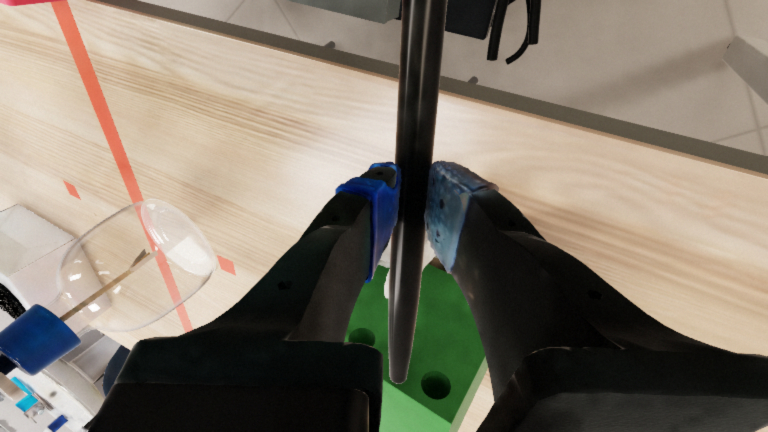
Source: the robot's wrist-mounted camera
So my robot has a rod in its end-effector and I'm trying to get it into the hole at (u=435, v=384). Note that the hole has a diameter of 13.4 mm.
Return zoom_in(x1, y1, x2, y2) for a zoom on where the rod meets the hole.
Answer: zoom_in(320, 232, 520, 432)
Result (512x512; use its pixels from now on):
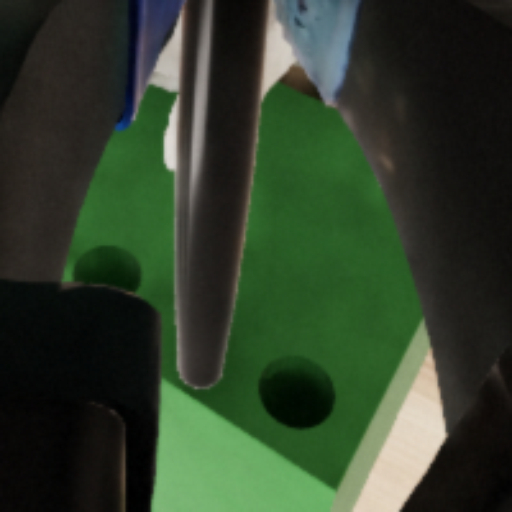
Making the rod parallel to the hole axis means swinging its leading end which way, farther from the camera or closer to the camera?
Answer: Farther
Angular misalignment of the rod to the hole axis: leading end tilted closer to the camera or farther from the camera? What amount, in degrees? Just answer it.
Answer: Closer, 11°
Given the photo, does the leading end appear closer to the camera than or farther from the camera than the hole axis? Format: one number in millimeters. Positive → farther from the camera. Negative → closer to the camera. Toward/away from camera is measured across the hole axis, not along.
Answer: -9.5
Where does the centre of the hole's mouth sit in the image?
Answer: (296, 391)
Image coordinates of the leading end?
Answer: (199, 376)
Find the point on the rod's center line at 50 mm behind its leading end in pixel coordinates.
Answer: (217, 118)
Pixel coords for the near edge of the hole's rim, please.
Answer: (292, 428)
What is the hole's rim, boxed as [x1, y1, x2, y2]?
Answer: [258, 355, 334, 429]
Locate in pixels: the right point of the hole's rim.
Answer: (335, 399)
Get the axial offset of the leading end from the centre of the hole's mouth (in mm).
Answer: 14.3 mm
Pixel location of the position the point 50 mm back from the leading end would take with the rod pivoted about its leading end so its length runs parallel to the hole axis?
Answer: (220, 170)
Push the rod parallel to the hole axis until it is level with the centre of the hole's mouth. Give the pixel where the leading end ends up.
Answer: (195, 421)
